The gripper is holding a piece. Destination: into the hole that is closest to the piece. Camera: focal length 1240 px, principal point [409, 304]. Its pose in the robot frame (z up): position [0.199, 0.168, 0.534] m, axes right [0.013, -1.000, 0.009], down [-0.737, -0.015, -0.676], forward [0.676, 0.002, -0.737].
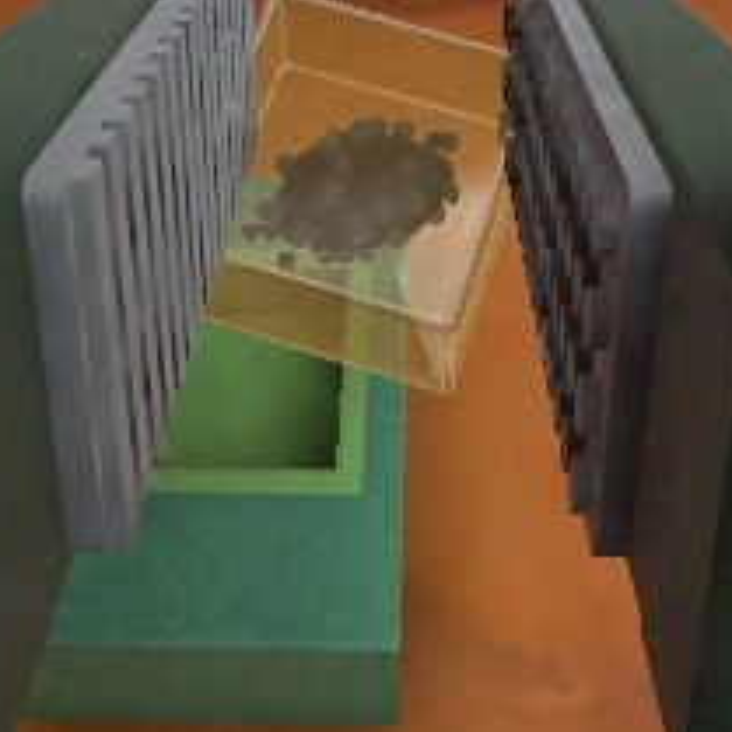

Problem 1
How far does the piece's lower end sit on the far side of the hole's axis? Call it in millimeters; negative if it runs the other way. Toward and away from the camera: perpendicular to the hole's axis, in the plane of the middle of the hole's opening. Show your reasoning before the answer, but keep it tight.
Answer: Leading end at [362, 220], hole at [221, 360]
Gap along the axis ≈ 28.3 mm
Pushed straight in, it lands at [366, 390]
Its miss has a component of 43.8 px towards the camera
Scale that way ≈ 6.29 px/mm
Offset = 43.8 / 6.29 = 7.0 mm
Answer: -7.0
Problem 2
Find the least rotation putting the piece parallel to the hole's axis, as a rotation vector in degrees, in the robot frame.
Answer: [0, 20, 0]
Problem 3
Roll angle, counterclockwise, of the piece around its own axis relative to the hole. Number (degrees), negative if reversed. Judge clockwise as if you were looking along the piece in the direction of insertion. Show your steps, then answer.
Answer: Across its leading end, its midline runs from [230, 181] to [496, 260]
Matched to the hole, that would run from [221, 218] to [502, 223]
So it's rolled about 17° clockwise
Answer: -17
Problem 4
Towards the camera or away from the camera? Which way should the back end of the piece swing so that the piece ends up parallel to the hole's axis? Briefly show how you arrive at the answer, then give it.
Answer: If it were straight, the piece would be seen about 46° from end-on
It's seen about 26° from end-on
Its back end leans 46 - 26 = 20° towards the camera, so its leading end points away from the camera
Answer: Away
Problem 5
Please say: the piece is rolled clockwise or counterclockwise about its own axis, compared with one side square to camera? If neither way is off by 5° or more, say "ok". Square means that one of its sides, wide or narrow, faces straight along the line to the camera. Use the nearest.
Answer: Clockwise
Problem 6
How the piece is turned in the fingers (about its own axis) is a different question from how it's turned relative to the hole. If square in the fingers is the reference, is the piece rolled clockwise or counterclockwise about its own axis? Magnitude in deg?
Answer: Clockwise, 17°
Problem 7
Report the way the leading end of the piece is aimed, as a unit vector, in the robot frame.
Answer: [0.34, 0.01, -0.94]
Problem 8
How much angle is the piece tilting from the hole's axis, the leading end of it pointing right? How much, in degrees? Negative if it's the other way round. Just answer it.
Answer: +3
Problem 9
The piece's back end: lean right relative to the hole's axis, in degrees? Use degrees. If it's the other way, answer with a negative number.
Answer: -3
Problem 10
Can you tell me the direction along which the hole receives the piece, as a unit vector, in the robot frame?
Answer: [0.00, 0.00, -1.00]
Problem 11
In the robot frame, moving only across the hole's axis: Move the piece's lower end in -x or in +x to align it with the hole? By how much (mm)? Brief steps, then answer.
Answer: Move right ≈ -17.3 mm, along [0.15, -0.99, 0.00]
Move away from the camera ≈ 7.0 mm, along [0.99, 0.15, 0.00]
x: -17.3 × 0.15 + 7.0 × 0.99 = 4.3 mm
Answer: +x, 4.3 mm
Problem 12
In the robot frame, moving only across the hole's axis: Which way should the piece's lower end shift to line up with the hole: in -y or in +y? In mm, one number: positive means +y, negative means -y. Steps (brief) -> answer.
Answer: Move right ≈ -17.3 mm, along [0.15, -0.99, 0.00]
Move away from the camera ≈ 7.0 mm, along [0.99, 0.15, 0.00]
y: -17.3 × -0.99 + 7.0 × 0.15 = 18.2 mm
Answer: +18.2
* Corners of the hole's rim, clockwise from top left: [121, 265], [349, 268], [336, 470], [73, 466]
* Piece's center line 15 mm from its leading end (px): [358, 149]
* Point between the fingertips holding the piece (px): [377, 45]
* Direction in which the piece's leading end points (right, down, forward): [-0.01, 0.38, 0.92]
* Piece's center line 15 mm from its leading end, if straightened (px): [359, 107]
